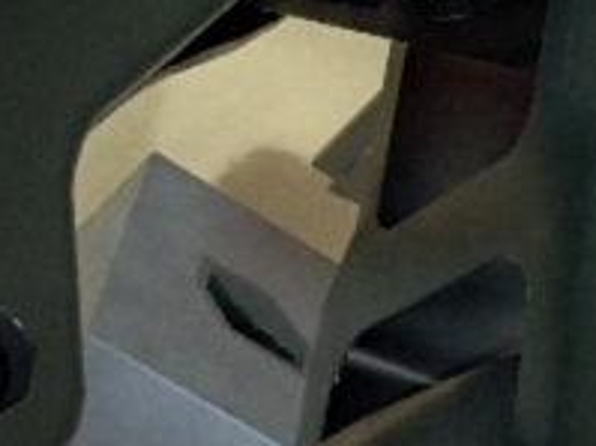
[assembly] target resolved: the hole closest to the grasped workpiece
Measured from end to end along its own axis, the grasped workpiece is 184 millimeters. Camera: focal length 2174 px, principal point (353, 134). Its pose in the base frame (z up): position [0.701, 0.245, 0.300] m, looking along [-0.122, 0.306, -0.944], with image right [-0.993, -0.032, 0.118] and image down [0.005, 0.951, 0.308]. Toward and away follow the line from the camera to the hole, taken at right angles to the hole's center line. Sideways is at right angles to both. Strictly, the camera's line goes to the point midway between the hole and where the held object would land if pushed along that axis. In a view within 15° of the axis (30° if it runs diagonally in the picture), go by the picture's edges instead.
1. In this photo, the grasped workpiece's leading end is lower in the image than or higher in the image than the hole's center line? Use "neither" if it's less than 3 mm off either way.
Higher
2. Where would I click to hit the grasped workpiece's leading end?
(342, 187)
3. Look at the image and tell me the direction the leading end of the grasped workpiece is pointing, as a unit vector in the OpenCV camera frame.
[-0.47, 0.43, 0.77]
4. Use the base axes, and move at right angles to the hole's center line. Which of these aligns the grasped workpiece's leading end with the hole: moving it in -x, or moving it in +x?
-x
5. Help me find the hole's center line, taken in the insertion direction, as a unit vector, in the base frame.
[0.48, 0.71, -0.52]
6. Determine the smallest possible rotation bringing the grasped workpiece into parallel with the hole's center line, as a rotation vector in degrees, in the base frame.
[6, -6, -3]
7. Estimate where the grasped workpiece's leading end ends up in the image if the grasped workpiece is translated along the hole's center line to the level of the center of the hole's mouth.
(240, 279)
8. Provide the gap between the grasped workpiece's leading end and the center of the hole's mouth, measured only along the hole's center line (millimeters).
22 mm
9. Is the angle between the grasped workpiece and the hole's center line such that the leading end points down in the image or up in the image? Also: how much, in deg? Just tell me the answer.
0 degrees
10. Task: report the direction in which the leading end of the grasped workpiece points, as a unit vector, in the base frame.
[0.38, 0.66, -0.65]
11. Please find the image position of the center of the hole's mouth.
(257, 317)
